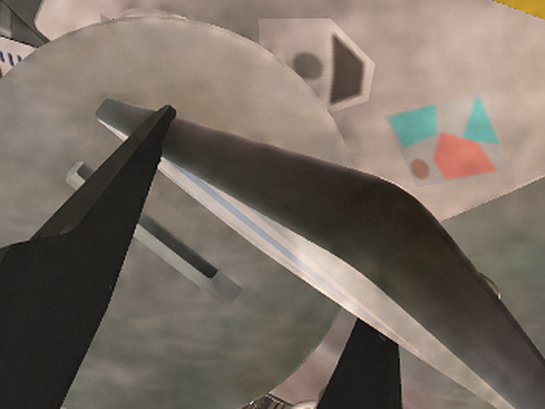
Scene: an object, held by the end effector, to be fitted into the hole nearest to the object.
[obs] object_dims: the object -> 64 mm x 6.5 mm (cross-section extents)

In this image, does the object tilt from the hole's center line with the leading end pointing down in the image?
no
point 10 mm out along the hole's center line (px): x=156, y=243
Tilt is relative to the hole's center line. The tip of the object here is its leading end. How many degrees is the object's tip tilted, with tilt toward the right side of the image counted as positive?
-12.7°
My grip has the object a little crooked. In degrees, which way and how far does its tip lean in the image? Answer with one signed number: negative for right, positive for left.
12.7°
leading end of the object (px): x=185, y=176
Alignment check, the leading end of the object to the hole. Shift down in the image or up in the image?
down
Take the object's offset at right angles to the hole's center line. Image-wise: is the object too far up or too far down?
Too far up
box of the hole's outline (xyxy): [63, 158, 243, 308]
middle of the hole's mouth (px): x=155, y=237
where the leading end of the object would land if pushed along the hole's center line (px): x=181, y=174
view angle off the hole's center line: 10.8°
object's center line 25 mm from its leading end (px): x=220, y=197
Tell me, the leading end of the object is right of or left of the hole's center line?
right
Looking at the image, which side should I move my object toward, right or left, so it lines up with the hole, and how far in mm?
Left, 8.1 mm
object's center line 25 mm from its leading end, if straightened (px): x=197, y=183
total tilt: 15.2°
